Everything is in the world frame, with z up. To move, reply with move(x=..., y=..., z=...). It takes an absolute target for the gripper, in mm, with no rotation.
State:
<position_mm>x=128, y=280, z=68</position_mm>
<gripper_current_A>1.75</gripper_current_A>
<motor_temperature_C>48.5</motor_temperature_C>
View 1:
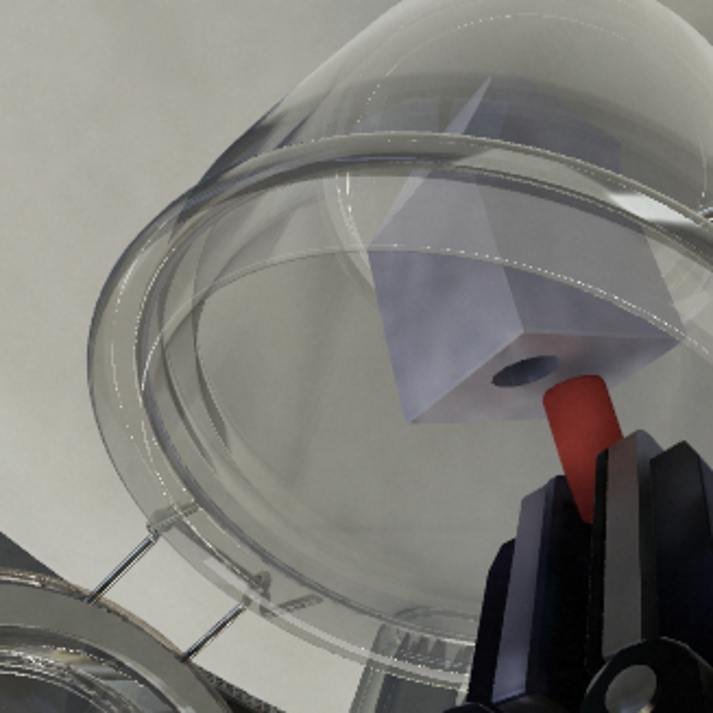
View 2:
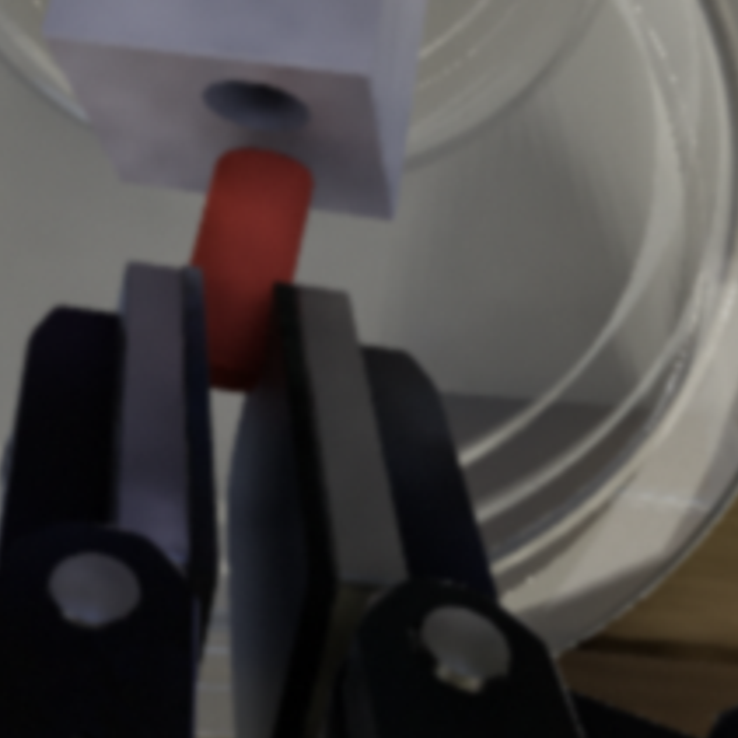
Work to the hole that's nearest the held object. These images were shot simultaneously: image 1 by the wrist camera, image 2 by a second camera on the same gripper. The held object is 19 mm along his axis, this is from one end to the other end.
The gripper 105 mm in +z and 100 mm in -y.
move(x=128, y=180, z=173)
